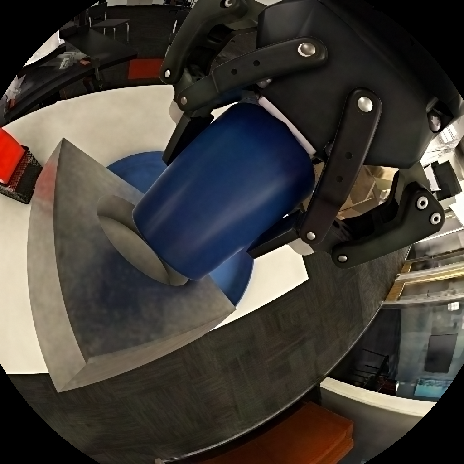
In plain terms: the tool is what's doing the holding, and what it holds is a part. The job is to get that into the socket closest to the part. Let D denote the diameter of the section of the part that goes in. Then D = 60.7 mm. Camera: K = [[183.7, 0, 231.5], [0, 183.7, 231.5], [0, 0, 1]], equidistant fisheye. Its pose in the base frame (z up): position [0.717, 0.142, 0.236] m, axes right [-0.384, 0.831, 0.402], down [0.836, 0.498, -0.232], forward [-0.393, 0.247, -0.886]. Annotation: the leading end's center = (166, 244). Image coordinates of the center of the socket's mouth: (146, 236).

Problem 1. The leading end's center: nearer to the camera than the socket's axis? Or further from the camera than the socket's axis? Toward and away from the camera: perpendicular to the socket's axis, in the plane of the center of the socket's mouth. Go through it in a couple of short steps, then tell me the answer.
Leading end at (166, 244), socket at (146, 236)
Gap along the axis ≈ 2.5 mm
Pushed straight in, it lands at (163, 247)
Its miss has a component of 4.5 px further from the camera
Scale that way ≈ 0.61 px/mm
Offset = 4.5 / 0.61 = 7.4 mm
Answer: further
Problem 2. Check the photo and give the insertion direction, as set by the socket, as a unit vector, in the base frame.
[0.84, -0.26, -0.47]
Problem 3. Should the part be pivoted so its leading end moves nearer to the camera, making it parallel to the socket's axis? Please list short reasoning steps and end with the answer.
If it were straight, the part would be seen about 71° from end-on
It's seen about 76° from end-on
Its back end leans 76 - 71 = 5° further from the camera, so its leading end points nearer to the camera
Answer: no
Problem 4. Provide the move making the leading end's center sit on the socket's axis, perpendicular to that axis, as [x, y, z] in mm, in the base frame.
[0.9, -11.3, 8.0]
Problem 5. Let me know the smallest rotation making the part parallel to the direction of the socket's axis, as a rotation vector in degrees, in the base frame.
[2, 5, 0]
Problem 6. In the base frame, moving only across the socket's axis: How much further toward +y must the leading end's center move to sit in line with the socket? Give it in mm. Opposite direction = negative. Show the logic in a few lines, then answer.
Move toward the bottom of the picture ≈ -11.7 mm, along [0.23, 0.97, -0.12]
Move further from the camera ≈ -7.5 mm, along [-0.48, 0.01, -0.88]
y: -11.7 × 0.97 + -7.5 × 0.01 = -11.4 mm
Answer: -11.4
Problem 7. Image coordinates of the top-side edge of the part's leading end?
(134, 209)
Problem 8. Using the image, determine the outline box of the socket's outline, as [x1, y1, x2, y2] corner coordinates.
[96, 195, 189, 285]
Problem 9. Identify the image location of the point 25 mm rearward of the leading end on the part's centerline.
(196, 215)
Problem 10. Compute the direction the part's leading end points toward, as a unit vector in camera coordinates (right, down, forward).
[-0.73, 0.69, -0.07]
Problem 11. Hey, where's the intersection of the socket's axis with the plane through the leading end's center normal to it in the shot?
(149, 233)
